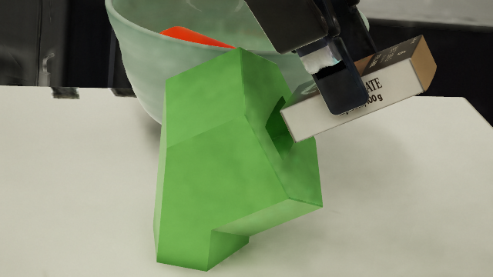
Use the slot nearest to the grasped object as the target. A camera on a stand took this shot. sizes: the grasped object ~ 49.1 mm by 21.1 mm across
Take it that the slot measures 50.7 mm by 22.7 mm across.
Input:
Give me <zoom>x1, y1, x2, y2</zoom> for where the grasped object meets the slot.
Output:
<zoom>170, 0, 440, 270</zoom>
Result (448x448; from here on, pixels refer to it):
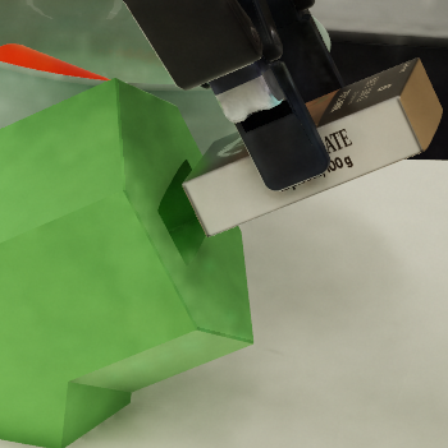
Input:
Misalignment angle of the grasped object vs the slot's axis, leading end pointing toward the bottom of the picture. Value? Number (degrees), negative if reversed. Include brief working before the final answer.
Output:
Leading end at [210, 190]
50 mm back along its center line: [352, 132]
If it were straight, that would be at [351, 130]
The difference has a component of 2.4 px toward the bottom of the picture
At about 3.2 px/mm, that's 2.4 / 3.2 = 0.7 mm
Its tail end leans asin(0.7 / 50) = 1° that way, so its leading end points toward the top of the picture
So: -1
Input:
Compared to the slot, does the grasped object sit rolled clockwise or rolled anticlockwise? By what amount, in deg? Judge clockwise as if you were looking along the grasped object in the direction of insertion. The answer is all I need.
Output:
3 degrees clockwise
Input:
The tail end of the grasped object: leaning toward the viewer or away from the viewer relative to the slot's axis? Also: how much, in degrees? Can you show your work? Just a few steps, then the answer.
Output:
Leading end at [210, 190]
50 mm back along its center line: [352, 132]
If it were straight, that would be at [351, 130]
The difference has a component of 0.2 px toward the viewer
At about 0.76 px/mm, that's 0.2 / 0.76 = 0.3 mm
Its tail end leans asin(0.3 / 50) = 0° that way
So: 0 degrees
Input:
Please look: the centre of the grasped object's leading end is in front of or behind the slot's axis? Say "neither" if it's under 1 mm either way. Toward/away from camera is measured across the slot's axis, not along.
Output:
In front
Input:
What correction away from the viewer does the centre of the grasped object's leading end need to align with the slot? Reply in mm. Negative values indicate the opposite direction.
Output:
6.8
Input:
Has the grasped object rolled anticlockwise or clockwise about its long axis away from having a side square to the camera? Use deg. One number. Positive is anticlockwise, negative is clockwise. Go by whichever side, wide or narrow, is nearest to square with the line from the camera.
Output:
11
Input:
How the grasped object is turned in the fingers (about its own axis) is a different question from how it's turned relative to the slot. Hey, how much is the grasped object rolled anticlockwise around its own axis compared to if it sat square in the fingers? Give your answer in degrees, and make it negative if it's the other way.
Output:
-2
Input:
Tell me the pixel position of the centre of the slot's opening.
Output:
[186, 212]
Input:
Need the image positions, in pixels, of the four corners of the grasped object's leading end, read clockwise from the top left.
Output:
[212, 141], [238, 196], [208, 241], [180, 183]
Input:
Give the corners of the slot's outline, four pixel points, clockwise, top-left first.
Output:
[185, 156], [215, 215], [188, 270], [156, 208]
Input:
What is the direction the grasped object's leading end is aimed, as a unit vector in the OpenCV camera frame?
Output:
[-0.87, 0.35, 0.34]
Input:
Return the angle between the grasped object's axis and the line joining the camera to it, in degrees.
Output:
72
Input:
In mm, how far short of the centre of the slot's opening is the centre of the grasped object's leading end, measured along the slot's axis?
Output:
12.3 mm
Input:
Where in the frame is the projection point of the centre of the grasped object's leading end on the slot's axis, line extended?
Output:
[220, 197]
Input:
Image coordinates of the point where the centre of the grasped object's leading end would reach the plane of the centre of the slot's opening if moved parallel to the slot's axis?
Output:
[176, 204]
